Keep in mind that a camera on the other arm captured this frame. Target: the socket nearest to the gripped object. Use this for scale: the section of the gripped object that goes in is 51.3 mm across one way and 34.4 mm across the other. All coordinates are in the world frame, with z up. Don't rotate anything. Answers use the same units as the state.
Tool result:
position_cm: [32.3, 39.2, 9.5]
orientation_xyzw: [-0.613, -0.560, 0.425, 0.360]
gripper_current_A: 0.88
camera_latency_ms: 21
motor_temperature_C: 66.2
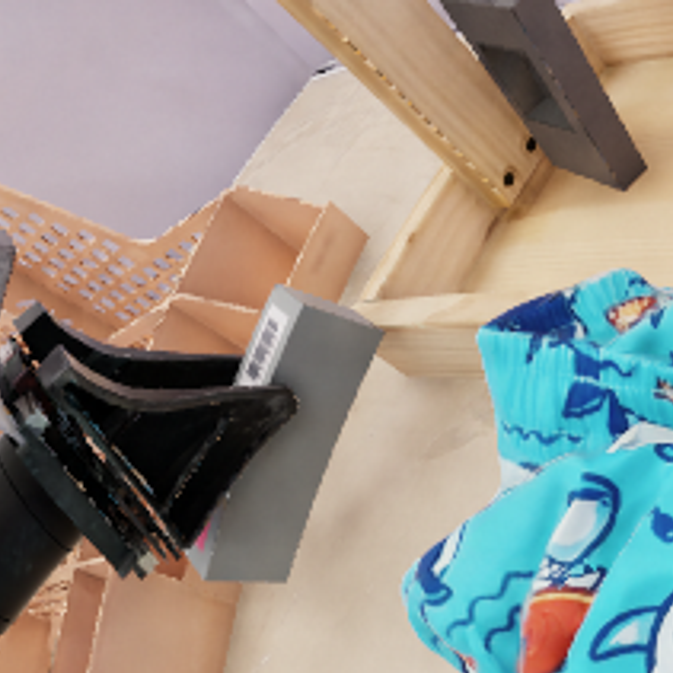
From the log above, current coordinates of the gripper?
[32.3, 39.2, 9.5]

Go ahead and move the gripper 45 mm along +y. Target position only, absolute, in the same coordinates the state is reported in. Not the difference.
[32.3, 43.7, 9.5]

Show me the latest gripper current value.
0.88 A
